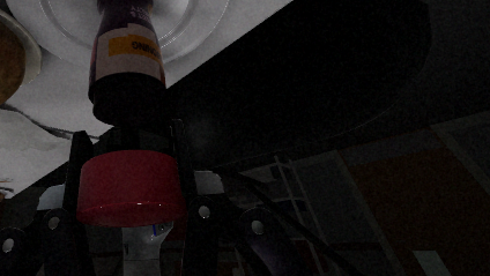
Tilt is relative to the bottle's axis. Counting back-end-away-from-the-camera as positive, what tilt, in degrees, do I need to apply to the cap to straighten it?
5 degrees
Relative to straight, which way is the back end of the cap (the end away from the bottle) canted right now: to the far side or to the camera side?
Camera side
